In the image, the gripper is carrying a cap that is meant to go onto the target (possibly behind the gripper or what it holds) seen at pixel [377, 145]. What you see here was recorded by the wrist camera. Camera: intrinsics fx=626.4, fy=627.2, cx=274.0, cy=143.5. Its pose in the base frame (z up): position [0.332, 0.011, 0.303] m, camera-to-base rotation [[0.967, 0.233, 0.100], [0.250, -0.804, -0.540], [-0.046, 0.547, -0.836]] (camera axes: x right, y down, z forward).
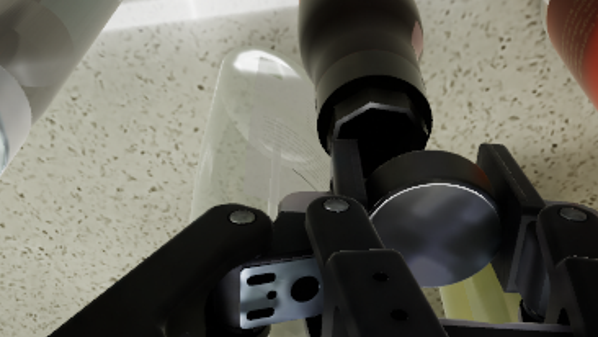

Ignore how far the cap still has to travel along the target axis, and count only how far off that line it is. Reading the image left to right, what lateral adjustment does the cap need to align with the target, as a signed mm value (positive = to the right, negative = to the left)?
-8 mm
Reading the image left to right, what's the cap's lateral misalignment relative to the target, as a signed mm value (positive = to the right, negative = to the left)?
+8 mm
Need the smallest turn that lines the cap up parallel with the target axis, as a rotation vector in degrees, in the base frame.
[1, 1, 0]
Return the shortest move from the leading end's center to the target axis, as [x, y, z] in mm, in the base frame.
[-9.8, 0.1, 0.0]
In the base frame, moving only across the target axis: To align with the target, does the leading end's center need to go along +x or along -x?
-x
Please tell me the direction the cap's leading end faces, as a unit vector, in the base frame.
[0.02, -0.02, -1.00]
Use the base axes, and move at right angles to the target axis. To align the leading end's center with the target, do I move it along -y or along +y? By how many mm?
0 mm
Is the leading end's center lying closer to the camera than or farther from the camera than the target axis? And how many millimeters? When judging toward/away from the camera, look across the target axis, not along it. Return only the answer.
5 mm farther
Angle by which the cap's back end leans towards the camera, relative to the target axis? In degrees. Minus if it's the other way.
1.6
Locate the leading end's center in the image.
[424, 204]
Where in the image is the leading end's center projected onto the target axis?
[385, 194]
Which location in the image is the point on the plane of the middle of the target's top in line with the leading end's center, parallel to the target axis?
[411, 154]
